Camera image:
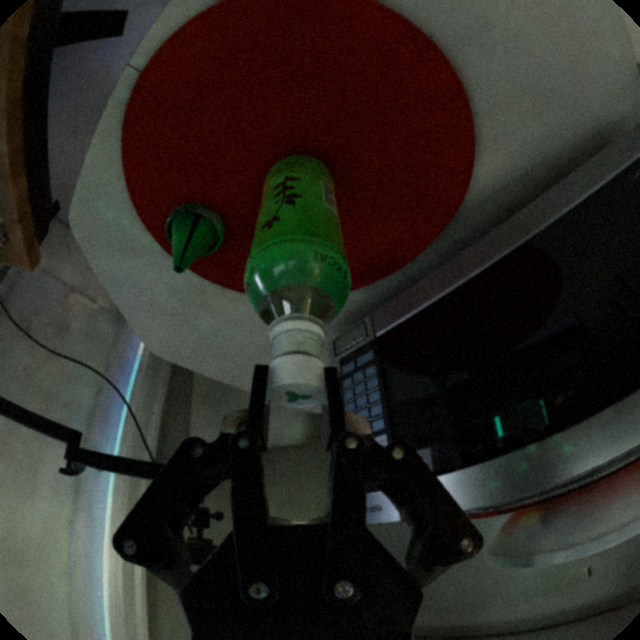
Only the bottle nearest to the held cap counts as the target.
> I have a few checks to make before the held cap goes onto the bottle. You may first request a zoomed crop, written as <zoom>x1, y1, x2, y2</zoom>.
<zoom>240, 310, 350, 420</zoom>
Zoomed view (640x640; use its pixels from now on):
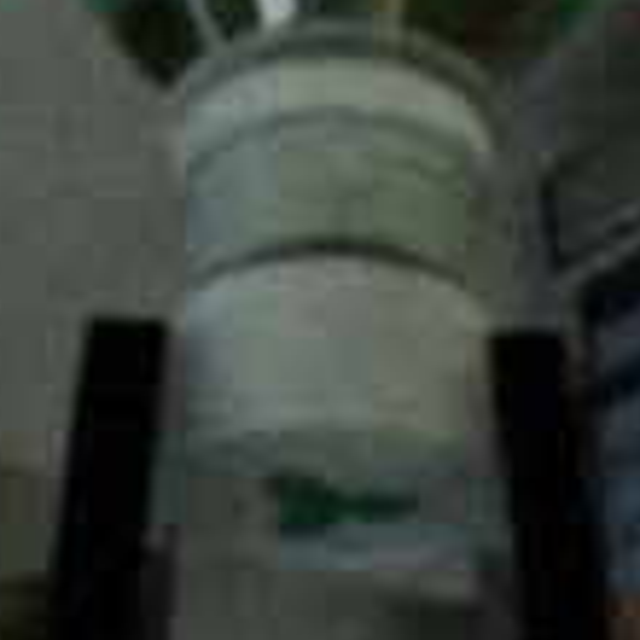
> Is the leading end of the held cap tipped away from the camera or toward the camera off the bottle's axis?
Away
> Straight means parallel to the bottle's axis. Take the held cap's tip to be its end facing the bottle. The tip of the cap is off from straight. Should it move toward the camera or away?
toward
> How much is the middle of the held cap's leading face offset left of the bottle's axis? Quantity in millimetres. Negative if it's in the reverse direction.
0.2
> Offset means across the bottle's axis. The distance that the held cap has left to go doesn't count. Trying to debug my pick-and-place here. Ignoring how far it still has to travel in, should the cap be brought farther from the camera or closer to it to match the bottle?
Closer
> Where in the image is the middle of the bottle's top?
(334, 307)
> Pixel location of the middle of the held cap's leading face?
(332, 343)
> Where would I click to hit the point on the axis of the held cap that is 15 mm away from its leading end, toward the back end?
(331, 492)
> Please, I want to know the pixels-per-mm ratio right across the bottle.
11.2
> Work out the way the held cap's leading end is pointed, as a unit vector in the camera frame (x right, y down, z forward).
[-0.04, -0.77, 0.64]
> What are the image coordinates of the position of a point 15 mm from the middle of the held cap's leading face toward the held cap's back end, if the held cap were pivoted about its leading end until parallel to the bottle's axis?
(333, 495)
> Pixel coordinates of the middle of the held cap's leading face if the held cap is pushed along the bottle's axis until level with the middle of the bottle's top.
(332, 324)
